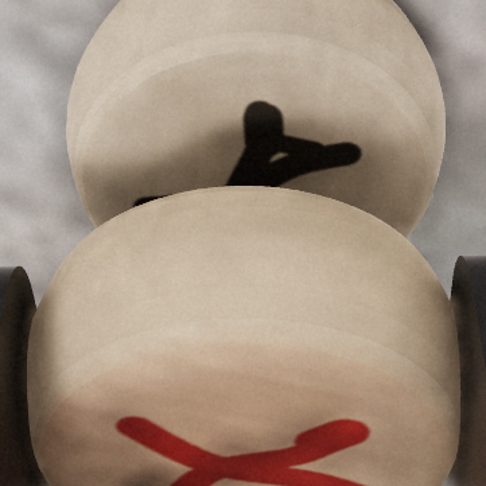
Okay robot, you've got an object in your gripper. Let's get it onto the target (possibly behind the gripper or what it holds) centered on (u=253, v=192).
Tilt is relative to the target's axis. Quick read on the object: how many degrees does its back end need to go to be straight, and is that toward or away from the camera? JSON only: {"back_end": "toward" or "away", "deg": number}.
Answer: {"back_end": "toward", "deg": 3}
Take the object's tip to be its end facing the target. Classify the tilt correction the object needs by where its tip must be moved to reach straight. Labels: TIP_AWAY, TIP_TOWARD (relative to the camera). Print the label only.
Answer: TIP_AWAY
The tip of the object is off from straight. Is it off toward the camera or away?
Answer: toward
